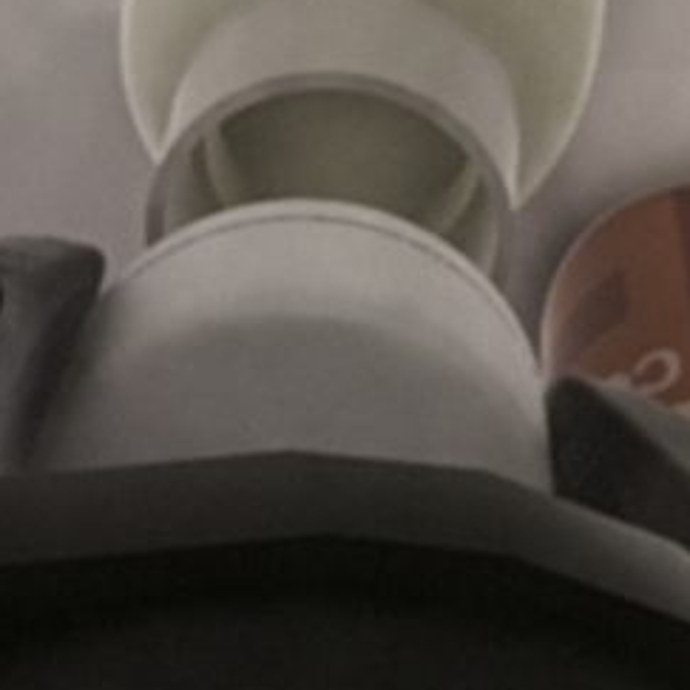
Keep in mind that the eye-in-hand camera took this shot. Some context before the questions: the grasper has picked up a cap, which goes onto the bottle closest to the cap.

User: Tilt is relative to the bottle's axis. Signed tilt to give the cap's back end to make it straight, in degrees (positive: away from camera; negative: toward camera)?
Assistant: +12°
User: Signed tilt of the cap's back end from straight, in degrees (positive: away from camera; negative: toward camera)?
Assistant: -12°
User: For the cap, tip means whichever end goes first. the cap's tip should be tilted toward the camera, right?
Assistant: yes
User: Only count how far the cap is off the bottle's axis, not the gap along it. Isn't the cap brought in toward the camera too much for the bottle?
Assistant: No
